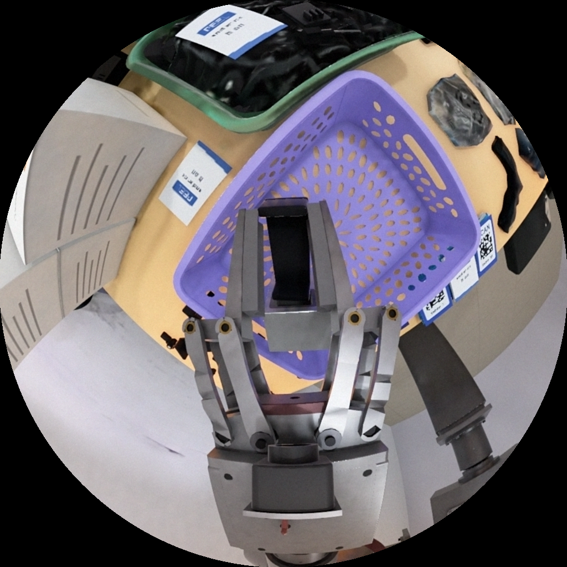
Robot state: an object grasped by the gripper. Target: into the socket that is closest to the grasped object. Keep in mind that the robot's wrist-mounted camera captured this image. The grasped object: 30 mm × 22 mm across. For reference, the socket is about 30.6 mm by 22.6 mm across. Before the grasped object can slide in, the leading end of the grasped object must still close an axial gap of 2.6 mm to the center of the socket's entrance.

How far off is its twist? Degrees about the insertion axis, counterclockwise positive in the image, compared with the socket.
-6.8
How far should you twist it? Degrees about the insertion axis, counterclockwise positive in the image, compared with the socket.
+6.8
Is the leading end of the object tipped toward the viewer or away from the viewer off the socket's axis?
Away
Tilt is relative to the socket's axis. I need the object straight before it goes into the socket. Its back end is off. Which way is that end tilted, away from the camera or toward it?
Toward the camera.
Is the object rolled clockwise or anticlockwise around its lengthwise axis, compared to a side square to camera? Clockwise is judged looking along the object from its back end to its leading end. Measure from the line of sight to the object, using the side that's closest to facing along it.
Clockwise
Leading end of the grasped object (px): (291, 292)
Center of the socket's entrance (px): (293, 298)
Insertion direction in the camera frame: [0.09, 0.89, 0.45]
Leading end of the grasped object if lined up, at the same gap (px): (293, 295)
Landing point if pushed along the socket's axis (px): (292, 295)
